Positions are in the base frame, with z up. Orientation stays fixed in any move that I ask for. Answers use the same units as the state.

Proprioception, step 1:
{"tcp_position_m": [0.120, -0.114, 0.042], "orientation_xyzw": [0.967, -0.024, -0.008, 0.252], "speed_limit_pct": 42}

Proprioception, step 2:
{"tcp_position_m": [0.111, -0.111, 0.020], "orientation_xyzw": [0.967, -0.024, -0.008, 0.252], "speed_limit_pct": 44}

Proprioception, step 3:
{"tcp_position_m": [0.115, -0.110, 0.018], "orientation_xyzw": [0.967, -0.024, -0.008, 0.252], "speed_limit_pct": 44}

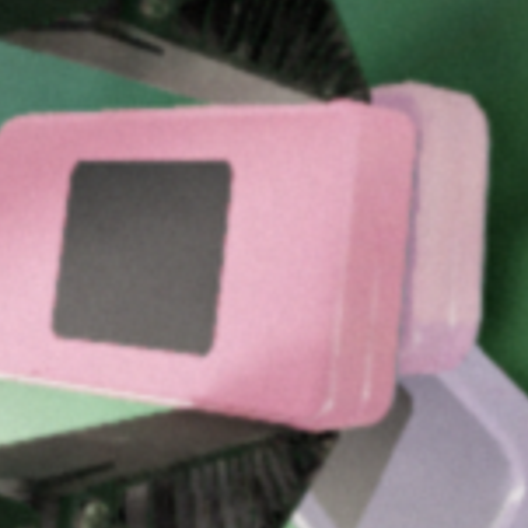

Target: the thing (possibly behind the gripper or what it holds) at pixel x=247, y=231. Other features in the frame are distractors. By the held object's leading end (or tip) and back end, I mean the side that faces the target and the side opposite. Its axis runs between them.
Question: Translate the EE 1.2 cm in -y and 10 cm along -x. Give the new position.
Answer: [0.015, -0.122, 0.018]
